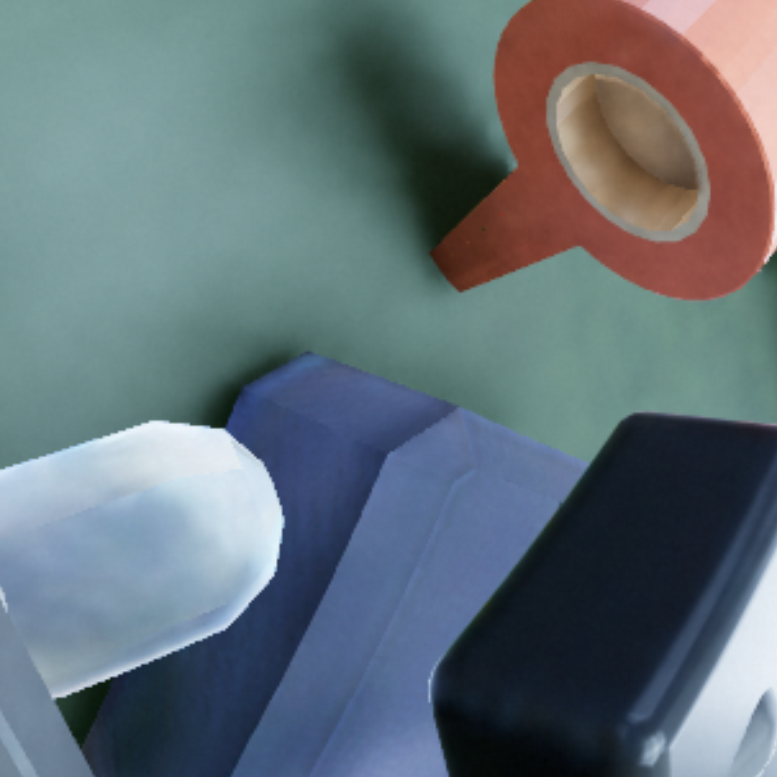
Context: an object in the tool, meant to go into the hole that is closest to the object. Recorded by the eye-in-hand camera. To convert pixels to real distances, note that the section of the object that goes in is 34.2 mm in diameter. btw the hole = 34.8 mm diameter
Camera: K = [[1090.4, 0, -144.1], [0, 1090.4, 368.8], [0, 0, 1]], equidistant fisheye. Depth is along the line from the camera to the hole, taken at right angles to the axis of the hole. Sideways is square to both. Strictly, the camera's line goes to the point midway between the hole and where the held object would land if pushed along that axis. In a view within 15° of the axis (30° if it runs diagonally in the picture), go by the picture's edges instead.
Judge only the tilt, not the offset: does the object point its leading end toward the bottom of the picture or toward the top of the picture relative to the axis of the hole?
Down

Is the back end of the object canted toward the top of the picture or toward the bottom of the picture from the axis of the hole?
Up

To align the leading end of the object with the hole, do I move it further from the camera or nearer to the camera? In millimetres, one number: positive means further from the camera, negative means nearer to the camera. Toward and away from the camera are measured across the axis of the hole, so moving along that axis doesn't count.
5

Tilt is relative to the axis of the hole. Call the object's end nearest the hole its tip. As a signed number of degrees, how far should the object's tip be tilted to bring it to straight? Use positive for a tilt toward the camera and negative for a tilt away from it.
-8°

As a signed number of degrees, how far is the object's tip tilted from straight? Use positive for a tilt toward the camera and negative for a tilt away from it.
+8°

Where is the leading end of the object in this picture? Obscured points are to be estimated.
[272, 492]

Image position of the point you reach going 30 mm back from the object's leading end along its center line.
[93, 559]

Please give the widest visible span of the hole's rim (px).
181 px

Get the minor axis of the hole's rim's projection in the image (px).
110 px

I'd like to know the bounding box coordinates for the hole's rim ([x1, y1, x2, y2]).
[556, 74, 698, 231]

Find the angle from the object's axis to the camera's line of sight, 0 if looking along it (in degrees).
84°

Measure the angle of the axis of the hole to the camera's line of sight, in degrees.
50°

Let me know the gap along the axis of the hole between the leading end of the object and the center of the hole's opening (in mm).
101 mm

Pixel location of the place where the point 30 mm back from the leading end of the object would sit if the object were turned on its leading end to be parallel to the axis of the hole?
[123, 614]

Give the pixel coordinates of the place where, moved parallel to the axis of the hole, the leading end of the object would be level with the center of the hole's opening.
[639, 145]
